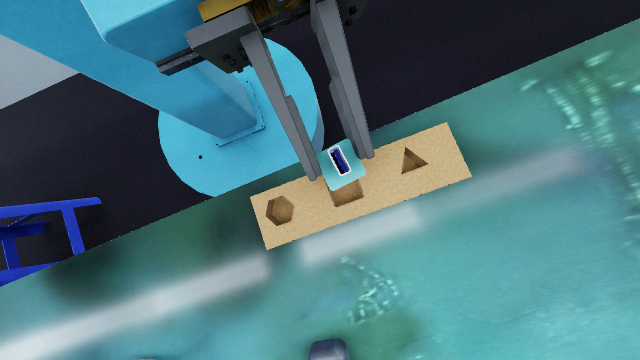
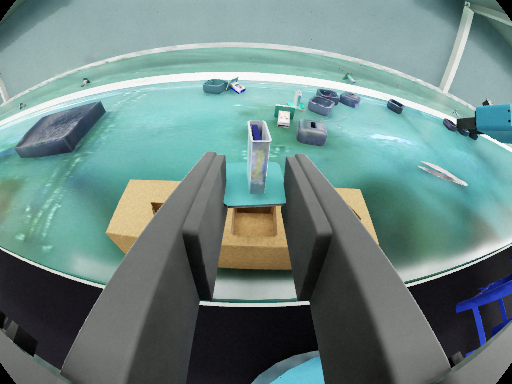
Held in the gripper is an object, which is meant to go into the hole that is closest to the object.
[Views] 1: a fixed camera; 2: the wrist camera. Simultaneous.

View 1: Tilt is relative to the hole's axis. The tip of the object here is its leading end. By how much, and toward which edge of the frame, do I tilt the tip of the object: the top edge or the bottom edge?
4° toward the bottom edge
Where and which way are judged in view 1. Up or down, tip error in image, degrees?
Up 4°
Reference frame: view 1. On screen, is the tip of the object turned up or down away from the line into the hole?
up
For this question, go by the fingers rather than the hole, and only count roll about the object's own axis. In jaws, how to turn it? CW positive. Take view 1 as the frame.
+6°
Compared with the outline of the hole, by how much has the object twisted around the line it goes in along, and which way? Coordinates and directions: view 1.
Anticlockwise, 7°.
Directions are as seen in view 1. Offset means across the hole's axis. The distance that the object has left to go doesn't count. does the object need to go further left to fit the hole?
no
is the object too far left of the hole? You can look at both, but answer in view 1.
yes
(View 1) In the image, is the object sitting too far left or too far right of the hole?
Left
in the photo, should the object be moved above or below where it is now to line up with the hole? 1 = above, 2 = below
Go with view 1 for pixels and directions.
2
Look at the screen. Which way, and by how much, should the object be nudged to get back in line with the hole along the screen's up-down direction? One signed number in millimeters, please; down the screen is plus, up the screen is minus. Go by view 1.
+10.2 mm
